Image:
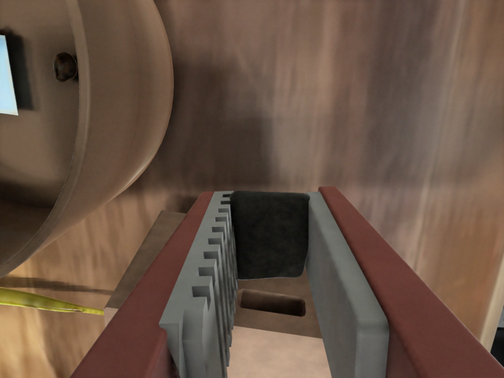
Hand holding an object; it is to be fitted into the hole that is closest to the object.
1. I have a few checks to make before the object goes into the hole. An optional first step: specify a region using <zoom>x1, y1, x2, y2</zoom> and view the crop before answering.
<zoom>130, 140, 360, 370</zoom>
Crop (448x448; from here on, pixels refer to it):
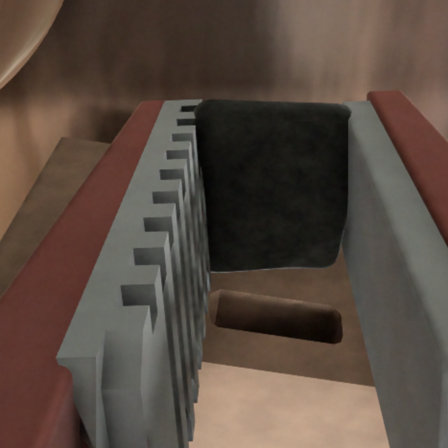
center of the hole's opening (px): (275, 315)
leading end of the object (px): (268, 263)
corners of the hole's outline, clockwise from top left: (210, 287), (340, 306), (344, 345), (205, 325)
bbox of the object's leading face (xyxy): [201, 247, 336, 281]
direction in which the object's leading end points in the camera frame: [-0.02, 0.86, 0.51]
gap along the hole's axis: 10.8 mm
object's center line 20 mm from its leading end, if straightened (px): (299, 116)
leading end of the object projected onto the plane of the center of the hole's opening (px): (255, 327)

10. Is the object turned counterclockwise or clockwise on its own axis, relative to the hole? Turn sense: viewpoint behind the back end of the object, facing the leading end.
counterclockwise

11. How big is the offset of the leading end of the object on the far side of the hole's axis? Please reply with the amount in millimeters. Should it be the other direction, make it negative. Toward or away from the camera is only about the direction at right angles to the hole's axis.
-2.8

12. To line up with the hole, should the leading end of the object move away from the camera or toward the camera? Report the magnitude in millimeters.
away, 2.8 mm

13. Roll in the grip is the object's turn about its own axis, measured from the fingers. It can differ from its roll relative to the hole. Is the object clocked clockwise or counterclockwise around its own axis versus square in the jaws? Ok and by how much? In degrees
counterclockwise, 1 degree

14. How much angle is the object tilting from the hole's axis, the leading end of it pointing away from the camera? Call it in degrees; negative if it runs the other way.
4

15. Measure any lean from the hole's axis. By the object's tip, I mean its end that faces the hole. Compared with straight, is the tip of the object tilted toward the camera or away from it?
The tip is tilted 4° away from the camera.

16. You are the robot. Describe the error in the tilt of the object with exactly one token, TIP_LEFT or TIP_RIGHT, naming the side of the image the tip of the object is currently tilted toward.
TIP_RIGHT

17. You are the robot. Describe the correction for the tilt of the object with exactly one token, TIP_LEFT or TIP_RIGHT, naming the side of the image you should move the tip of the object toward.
TIP_LEFT
